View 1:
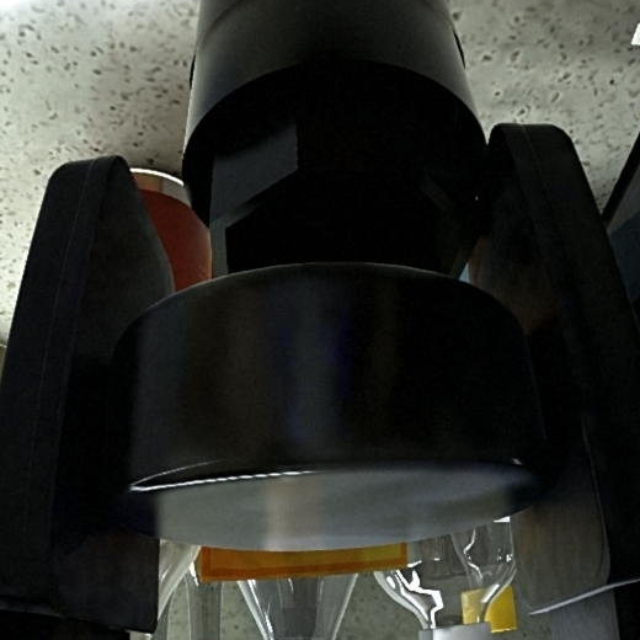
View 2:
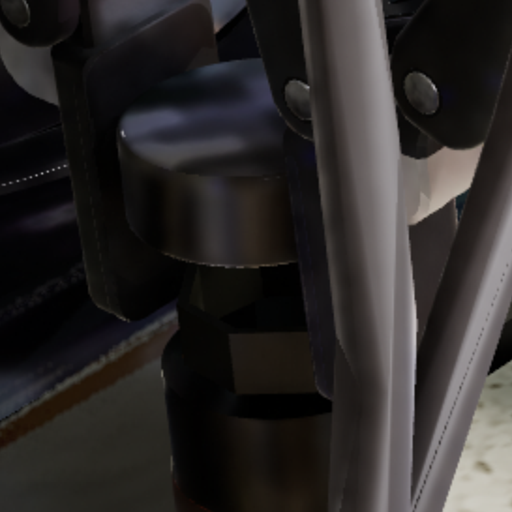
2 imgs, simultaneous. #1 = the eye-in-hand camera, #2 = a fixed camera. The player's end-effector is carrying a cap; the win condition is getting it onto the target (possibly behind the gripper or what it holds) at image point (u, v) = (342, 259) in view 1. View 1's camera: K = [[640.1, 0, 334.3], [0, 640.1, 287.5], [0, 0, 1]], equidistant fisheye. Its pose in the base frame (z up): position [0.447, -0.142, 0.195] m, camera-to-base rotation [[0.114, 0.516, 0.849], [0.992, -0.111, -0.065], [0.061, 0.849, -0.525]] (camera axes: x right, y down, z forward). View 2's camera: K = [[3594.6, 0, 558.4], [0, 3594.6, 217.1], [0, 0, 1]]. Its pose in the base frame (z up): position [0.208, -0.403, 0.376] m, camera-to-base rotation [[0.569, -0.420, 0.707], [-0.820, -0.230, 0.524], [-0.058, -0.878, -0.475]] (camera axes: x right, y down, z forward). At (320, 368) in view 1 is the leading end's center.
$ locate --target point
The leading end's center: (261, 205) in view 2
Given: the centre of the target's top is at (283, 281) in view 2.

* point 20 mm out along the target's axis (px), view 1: (358, 461)
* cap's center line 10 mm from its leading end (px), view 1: (327, 491)
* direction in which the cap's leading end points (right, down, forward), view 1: [-0.06, -0.86, 0.51]
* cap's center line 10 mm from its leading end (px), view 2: (254, 131)
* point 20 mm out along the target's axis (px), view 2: (268, 137)
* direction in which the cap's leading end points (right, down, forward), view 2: [0.05, 0.88, 0.47]
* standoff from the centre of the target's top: 13.5 mm
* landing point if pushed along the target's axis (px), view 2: (272, 303)
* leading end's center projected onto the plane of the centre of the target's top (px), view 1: (312, 231)
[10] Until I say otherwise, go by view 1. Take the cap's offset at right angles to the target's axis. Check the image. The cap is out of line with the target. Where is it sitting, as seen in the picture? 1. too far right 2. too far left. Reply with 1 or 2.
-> 2
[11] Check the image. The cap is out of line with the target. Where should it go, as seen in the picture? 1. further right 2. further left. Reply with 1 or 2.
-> 1
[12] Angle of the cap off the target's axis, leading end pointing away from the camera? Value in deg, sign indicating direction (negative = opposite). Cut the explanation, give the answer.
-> -1
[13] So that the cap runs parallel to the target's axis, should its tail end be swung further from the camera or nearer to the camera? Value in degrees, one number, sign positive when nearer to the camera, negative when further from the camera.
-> 1
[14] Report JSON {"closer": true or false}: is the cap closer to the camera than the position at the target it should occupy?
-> {"closer": true}
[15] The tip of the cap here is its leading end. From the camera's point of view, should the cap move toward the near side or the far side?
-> Toward the far side.
